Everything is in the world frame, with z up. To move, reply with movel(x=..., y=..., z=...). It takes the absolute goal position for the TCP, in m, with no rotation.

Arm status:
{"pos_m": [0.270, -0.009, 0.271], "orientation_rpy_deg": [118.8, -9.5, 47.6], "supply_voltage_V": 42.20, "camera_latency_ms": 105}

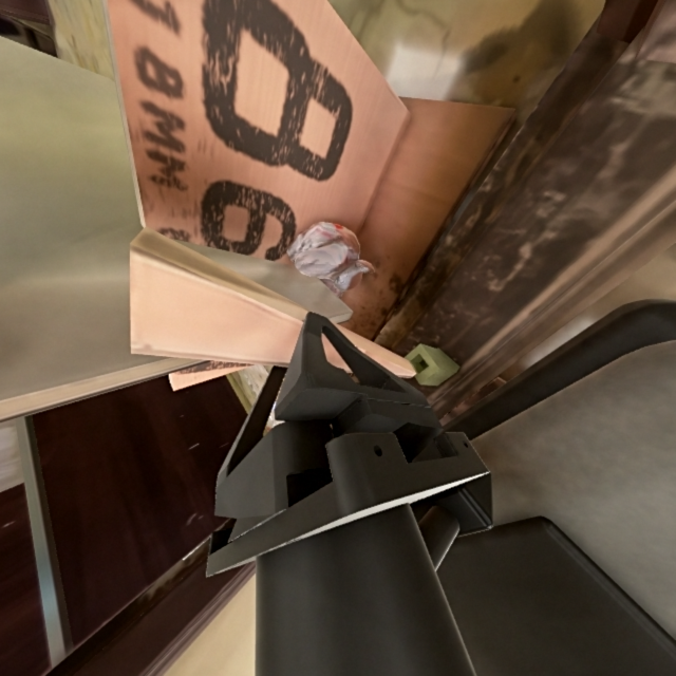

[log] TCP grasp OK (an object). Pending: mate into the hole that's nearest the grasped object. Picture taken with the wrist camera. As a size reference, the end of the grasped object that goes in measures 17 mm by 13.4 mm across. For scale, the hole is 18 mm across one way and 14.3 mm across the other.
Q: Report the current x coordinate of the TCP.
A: 0.270 m
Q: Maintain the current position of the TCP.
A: movel(x=0.270, y=-0.009, z=0.271)
